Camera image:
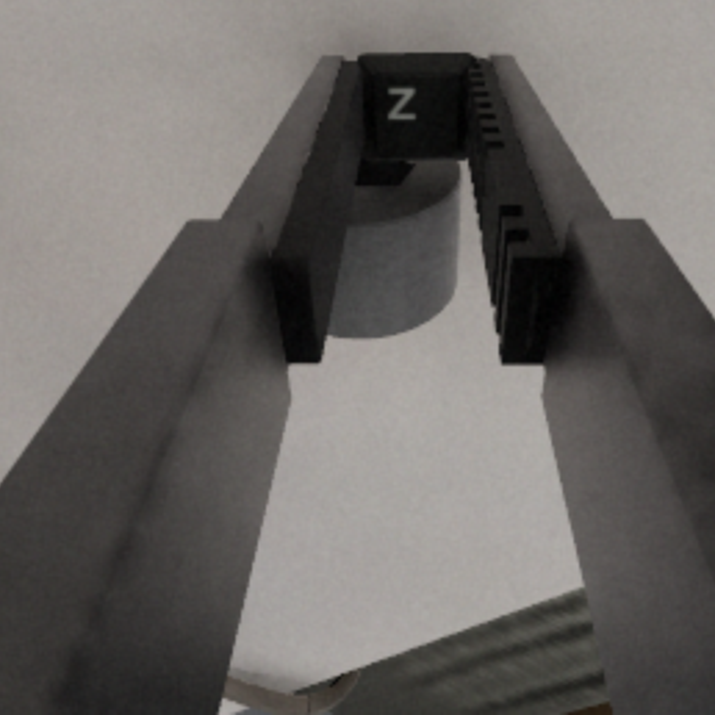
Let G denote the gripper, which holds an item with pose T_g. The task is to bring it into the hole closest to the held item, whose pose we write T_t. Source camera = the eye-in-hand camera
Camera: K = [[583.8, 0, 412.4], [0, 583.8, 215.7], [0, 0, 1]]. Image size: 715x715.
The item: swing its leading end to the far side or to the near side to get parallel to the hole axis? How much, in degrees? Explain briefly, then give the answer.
If it were straight, the item would be seen about 62° from end-on
It's seen about 62° from end-on
Its tail end leans 62 - 62 = 0°
Answer: 0 degrees

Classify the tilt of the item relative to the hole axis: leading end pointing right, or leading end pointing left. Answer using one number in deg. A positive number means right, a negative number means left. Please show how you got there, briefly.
Leading end at [417, 164]
10 mm back along its center line: [416, 108]
If it were straight, that would be at [417, 108]
The difference has a component of 0.1 px left
At about 6.28 px/mm, that's 0.1 / 6.28 = 0.0 mm
Its tail end leans asin(0.0 / 10) = 0° that way
Answer: 0

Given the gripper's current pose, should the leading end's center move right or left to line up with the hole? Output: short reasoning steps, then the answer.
Leading end at [417, 164], hole at [361, 168]
Gap along the axis ≈ 3.0 mm
Pushed straight in, it lands at [417, 180]
Its miss has a component of 55.8 px right
Scale that way ≈ 5.75 px/mm
Offset = 55.8 / 5.75 = 9.7 mm
Answer: left

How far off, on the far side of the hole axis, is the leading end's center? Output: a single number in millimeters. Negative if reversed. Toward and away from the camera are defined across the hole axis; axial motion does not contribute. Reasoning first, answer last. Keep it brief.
Leading end at [417, 164], hole at [361, 168]
Gap along the axis ≈ 3.0 mm
Pushed straight in, it lands at [417, 180]
Its miss has a component of 12.8 px to the near side
Scale that way ≈ 2.78 px/mm
Offset = 12.8 / 2.78 = 4.6 mm
Answer: -4.6

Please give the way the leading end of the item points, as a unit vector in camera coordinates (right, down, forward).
[0.01, 0.84, 0.54]
